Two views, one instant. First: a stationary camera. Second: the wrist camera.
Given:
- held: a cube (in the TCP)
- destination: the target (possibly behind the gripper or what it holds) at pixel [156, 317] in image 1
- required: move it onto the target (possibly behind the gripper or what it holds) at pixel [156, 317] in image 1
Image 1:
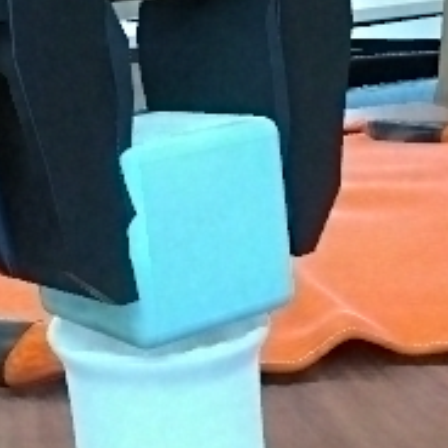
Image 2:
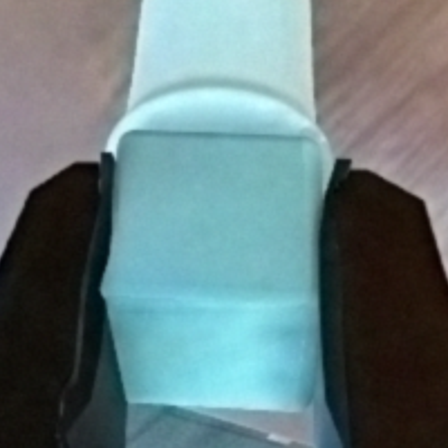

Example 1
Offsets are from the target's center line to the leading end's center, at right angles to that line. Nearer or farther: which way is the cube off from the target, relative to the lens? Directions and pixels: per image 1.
Nearer
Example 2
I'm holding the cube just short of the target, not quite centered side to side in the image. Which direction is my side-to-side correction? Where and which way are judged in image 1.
Leftward.
